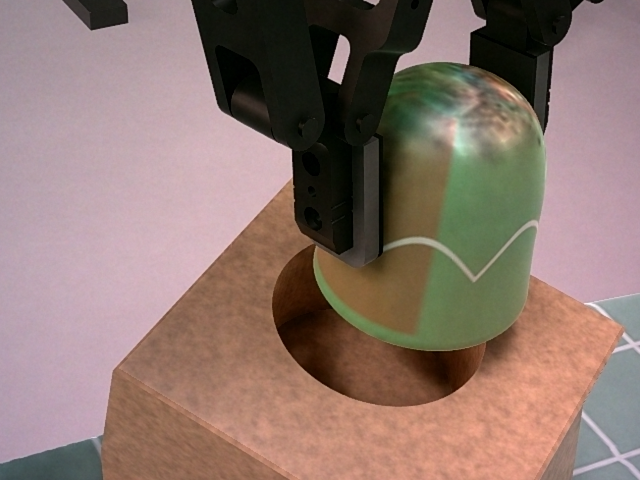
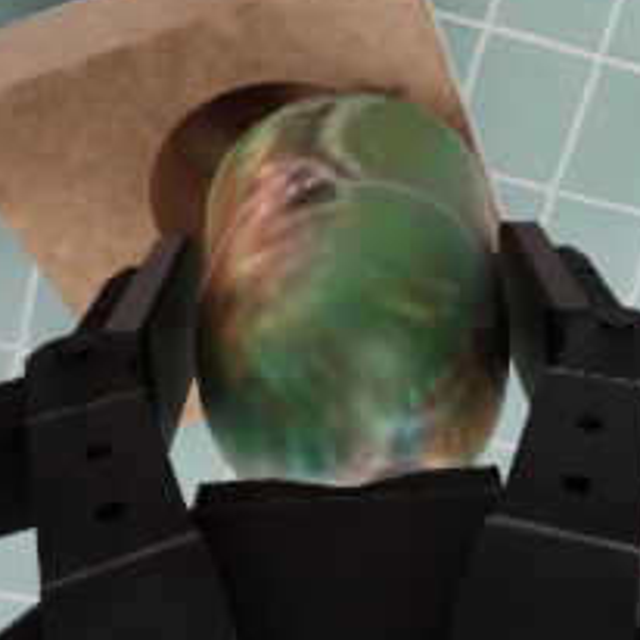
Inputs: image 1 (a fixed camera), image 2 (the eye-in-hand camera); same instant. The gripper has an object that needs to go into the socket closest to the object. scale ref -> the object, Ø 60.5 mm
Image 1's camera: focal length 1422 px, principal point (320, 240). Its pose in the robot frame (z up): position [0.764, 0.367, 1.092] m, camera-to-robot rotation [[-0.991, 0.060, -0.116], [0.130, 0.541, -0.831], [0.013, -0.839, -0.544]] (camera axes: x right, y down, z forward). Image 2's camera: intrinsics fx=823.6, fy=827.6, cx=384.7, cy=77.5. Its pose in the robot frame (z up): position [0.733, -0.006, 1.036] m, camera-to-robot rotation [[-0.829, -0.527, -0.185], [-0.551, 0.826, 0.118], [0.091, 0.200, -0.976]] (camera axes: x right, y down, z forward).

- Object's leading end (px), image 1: (420, 273)
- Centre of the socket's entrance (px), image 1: (380, 316)
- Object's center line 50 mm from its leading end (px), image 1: (449, 133)
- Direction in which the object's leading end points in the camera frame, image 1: [-0.10, 0.74, 0.67]
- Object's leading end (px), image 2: (349, 221)
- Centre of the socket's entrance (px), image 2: (288, 200)
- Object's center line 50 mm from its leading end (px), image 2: (353, 389)
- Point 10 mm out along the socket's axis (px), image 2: (286, 229)
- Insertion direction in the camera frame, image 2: [-0.06, -0.49, 0.87]
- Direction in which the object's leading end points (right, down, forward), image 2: [-0.05, -0.37, 0.93]
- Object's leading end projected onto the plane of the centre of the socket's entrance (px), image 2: (348, 195)
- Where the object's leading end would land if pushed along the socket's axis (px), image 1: (412, 294)

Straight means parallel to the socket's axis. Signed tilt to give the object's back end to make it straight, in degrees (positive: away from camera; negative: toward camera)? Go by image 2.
+8°

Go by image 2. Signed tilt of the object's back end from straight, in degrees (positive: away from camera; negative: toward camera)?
-8°

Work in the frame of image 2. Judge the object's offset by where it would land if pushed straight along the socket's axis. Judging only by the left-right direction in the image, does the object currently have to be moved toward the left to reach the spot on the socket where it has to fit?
Yes

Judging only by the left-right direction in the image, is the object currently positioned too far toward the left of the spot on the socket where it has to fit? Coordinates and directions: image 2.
No

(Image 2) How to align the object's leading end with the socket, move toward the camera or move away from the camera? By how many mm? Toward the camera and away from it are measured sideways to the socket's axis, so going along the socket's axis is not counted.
Away, 1.6 mm

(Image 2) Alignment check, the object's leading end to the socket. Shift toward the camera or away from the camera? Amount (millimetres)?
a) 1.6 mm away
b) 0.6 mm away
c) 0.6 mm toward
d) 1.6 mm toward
a

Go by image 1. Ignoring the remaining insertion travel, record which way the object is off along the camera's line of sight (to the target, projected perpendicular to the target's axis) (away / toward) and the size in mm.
Away, 12.0 mm

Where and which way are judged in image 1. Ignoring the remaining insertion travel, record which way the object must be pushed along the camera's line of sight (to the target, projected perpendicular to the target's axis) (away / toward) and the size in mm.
Toward, 12.0 mm

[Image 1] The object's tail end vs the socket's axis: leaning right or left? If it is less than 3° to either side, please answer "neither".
Left

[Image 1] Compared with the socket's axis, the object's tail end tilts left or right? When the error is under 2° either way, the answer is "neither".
Left
